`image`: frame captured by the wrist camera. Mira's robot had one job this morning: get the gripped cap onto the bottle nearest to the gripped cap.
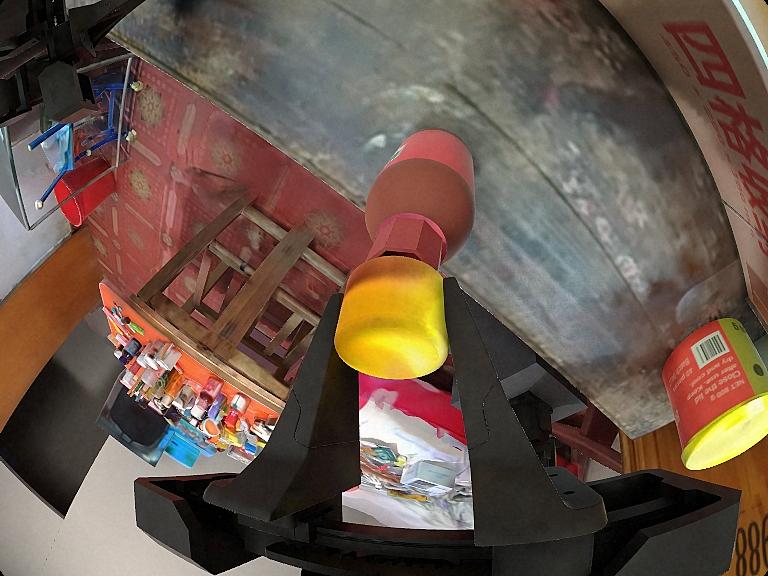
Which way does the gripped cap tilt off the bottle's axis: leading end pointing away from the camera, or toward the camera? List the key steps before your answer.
If it were straight, the gripped cap would be seen about 41° from end-on
It's seen about 47° from end-on
Its rear end leans 47 - 41 = 6° away from the camera, so its leading end points toward the camera
=> toward
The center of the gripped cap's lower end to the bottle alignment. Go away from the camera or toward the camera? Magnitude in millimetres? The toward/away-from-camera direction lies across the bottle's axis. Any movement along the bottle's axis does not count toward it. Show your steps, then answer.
Leading end at (397, 289), bottle at (400, 279)
Gap along the axis ≈ 9.0 mm
Pushed straight on, it lands at (401, 273)
Its miss has a component of 5.5 px toward the camera
Scale that way ≈ 2.15 px/mm
Offset = 5.5 / 2.15 = 2.6 mm
=> 2.6 mm away
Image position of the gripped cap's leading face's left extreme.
(349, 280)
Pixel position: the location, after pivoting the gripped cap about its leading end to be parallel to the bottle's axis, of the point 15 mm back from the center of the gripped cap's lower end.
(387, 319)
